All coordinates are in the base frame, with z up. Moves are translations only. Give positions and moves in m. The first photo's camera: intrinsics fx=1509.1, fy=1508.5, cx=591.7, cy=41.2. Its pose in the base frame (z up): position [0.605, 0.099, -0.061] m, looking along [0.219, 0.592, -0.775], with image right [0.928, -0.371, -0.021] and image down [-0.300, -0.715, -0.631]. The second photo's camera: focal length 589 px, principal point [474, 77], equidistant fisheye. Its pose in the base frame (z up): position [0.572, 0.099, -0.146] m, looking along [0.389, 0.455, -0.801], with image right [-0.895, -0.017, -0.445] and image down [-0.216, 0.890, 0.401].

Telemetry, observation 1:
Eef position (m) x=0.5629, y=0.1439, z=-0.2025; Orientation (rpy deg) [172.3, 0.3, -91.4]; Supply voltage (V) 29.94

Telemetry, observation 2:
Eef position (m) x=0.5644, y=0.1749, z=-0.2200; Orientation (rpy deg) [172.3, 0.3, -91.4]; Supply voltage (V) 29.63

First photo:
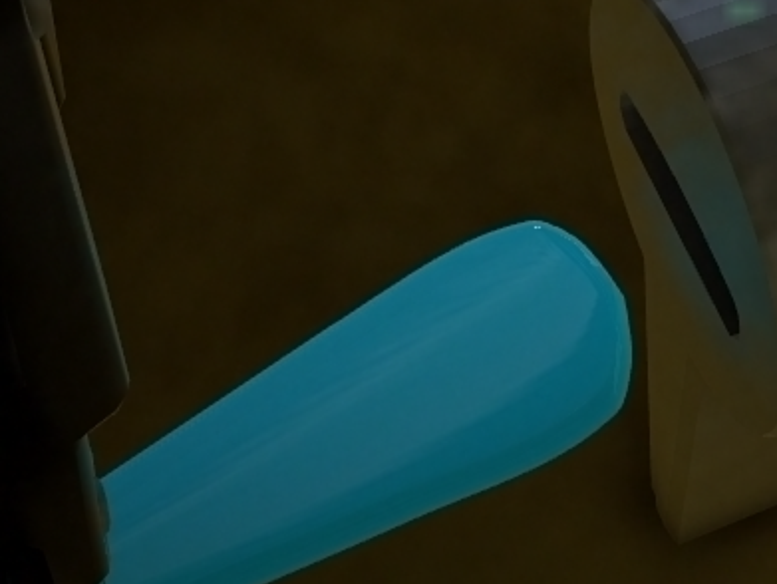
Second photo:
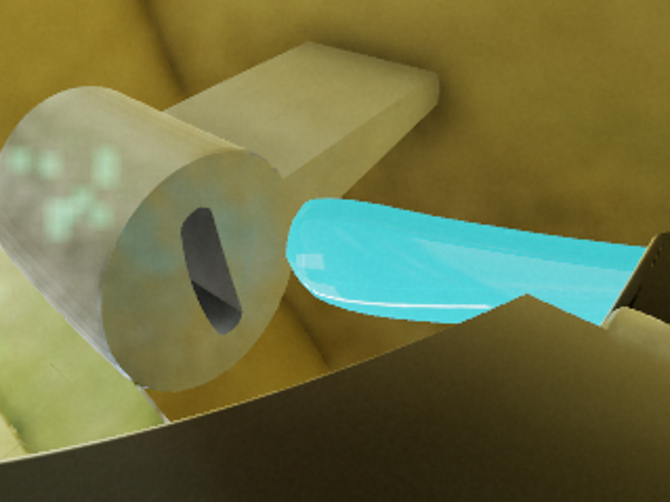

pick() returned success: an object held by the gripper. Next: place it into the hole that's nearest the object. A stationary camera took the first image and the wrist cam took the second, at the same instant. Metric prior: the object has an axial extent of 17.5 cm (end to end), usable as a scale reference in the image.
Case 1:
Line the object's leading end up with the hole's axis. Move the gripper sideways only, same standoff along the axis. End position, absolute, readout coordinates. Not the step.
x=0.5644, y=0.1729, z=-0.2052
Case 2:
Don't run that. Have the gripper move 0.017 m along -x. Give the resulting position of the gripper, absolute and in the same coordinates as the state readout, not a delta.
x=0.5474, y=0.1749, z=-0.2200
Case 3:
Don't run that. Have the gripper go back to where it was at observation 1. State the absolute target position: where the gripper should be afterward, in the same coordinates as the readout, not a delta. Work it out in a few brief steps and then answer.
Now at x=0.5644, y=0.1749, z=-0.2200
Move by x=-0.0015, y=-0.0310, z=0.0175
x: 0.5644 - 0.0015 = 0.5629
y: 0.1749 - 0.0310 = 0.1439
z: -0.2200 + 0.0175 = -0.2025
Answer: x=0.5629, y=0.1439, z=-0.2025
